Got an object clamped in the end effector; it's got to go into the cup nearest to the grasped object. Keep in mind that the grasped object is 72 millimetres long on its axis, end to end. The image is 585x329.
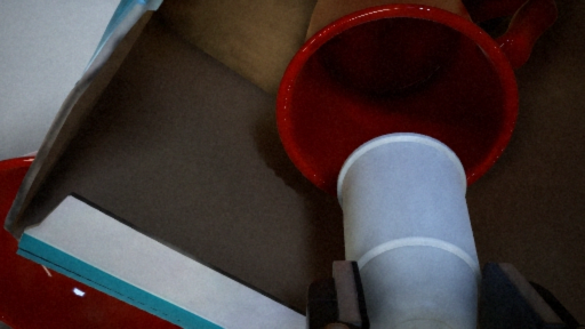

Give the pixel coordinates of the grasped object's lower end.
(400, 184)

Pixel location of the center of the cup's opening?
(394, 120)

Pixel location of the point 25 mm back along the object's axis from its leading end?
(406, 229)

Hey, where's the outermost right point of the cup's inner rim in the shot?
(508, 109)

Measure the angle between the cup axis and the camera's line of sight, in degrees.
33°

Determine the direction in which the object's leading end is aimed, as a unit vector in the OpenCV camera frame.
[0.08, -0.55, 0.83]

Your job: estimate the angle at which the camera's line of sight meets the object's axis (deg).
35°

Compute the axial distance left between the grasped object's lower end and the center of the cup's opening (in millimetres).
22.6 mm

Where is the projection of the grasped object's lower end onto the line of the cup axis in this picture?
(397, 155)

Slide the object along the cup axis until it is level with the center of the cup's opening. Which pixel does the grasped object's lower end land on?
(397, 148)

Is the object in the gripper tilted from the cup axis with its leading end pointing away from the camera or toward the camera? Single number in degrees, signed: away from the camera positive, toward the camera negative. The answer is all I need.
3

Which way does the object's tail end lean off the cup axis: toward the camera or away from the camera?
toward

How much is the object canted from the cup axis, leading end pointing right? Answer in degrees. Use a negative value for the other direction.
-1

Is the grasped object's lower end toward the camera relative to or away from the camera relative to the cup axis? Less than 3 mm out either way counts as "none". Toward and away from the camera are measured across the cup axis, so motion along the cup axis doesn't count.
away

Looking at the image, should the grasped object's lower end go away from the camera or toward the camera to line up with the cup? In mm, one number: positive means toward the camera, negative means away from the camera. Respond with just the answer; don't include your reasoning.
13.3
